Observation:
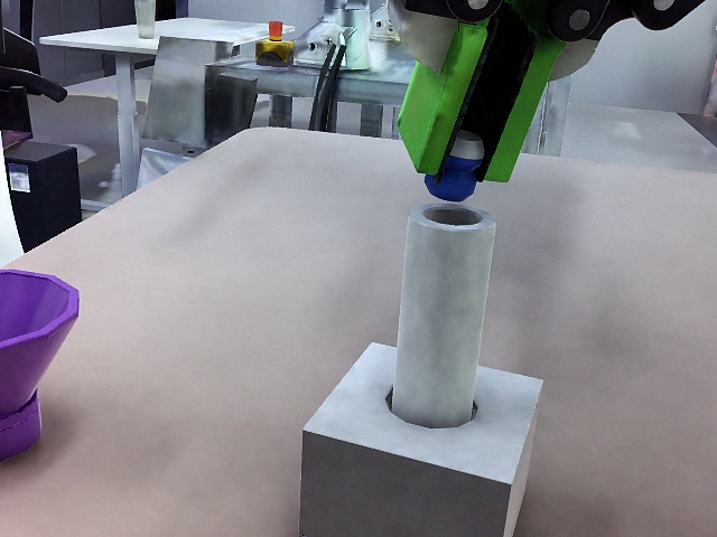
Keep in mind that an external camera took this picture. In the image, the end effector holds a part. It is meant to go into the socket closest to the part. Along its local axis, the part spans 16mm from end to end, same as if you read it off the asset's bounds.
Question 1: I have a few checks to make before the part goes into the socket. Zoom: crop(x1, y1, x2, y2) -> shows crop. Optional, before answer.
crop(380, 80, 530, 230)
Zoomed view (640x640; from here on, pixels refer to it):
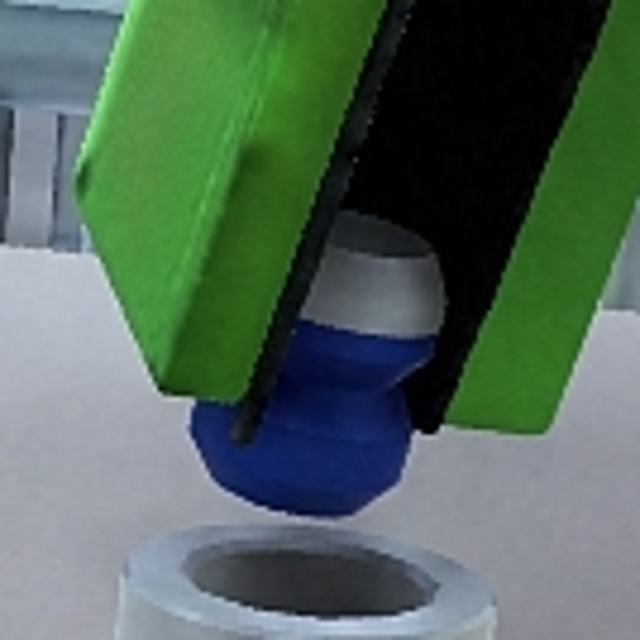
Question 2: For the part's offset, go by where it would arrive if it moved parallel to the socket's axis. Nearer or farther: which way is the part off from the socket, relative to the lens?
Farther
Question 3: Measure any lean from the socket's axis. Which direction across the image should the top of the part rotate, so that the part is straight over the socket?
Left
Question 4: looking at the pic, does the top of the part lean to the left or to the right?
right
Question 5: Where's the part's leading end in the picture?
[284, 487]
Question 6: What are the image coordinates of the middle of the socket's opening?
[308, 577]
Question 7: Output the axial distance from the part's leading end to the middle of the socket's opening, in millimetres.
4 mm
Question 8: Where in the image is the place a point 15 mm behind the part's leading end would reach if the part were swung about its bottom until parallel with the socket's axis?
[310, 238]
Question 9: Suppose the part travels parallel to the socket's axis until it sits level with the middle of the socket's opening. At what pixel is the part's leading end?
[278, 550]
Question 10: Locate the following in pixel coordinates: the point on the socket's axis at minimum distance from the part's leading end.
[315, 512]
